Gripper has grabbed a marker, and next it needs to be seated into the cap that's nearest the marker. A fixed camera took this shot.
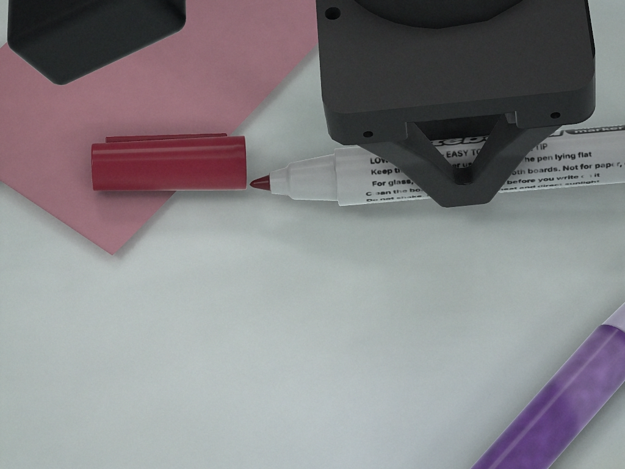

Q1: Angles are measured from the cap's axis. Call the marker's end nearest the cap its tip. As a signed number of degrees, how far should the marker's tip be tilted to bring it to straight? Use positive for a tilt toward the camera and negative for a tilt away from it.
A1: +5°
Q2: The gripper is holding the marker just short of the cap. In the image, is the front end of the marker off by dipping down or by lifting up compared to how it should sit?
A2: down
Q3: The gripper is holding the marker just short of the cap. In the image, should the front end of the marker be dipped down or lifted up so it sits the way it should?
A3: up
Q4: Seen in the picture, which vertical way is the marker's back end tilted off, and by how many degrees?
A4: Up, 3°
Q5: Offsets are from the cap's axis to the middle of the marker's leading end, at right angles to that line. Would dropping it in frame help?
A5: No
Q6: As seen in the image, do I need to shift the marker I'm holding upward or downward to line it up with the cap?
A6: upward
